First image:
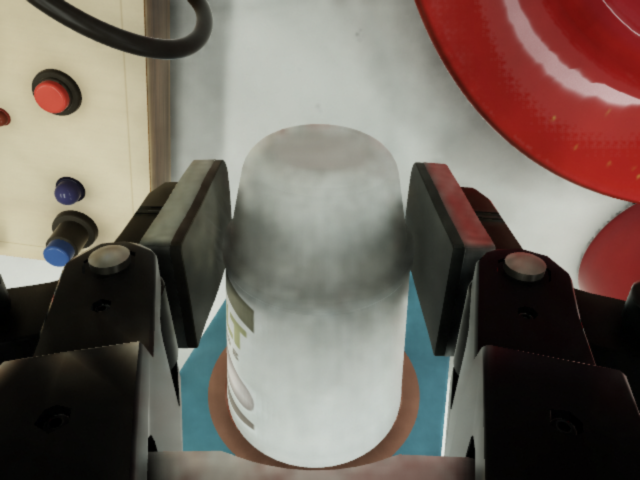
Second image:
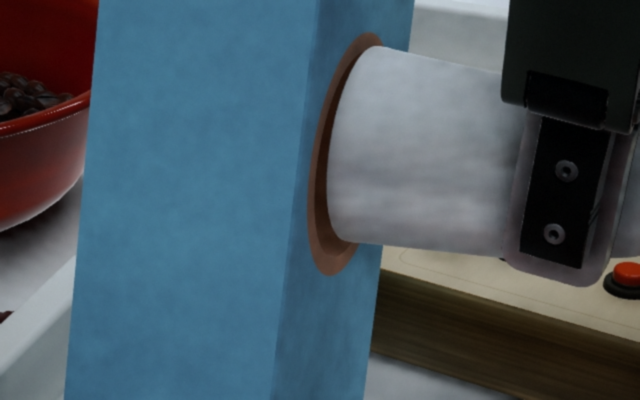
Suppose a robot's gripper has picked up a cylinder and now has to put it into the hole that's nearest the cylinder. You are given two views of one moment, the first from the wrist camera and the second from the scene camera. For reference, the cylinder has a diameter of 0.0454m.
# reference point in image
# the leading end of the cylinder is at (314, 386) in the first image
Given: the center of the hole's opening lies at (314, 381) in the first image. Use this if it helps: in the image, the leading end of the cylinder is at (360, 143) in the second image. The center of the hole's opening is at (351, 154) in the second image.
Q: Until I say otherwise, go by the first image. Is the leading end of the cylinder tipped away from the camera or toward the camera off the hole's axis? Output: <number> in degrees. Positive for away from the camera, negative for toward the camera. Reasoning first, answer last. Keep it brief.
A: Leading end at (314, 386)
50 mm back along its center line: (318, 234)
If it were straight, that would be at (316, 233)
The difference has a component of 1.3 px toward the camera
At about 2.81 px/mm, that's 1.3 / 2.81 = 0.5 mm
Its rear end leans asin(0.5 / 50) = 1° that way, so its leading end points away from the camera
=> 1

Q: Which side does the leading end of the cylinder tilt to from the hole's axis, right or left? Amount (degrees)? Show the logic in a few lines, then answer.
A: Leading end at (314, 386)
50 mm back along its center line: (318, 234)
If it were straight, that would be at (316, 233)
The difference has a component of 1.8 px right
At about 4.85 px/mm, that's 1.8 / 4.85 = 0.4 mm
Its rear end leans asin(0.4 / 50) = 0° that way
=> 0°

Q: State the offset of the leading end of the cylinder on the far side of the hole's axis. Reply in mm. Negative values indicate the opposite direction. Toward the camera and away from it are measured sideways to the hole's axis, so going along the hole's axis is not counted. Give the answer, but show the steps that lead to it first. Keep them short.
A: The first image: leading end at (314, 386), hole at (314, 381)
The second image: leading end at (360, 143), hole at (351, 154)
Let g be the gap along the axis, d the offset away from the first image's camera, and s the offset to the right in the first image
s ≈ 0.1 mm
In the first image it looks -1.3 mm out along the axis: 0.62 g + 0.79 d = -1.3
In the second image it looks 1.6 mm out along the axis: 0.96 g + 0.13 d - 0.27 s = 1.6
Solving: g = 2.1 mm, d = -3.3 mm
=> -3.3

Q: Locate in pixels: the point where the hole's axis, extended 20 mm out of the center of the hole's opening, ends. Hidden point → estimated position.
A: (314, 330)

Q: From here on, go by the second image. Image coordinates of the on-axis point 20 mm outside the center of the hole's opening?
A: (434, 169)

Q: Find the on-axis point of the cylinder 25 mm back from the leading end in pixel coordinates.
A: (465, 161)

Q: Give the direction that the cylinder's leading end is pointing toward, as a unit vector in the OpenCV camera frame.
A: [-0.93, -0.17, 0.32]

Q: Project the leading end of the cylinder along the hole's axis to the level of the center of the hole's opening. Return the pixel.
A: (351, 142)

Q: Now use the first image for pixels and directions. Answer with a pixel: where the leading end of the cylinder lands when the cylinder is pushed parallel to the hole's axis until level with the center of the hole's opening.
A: (314, 391)
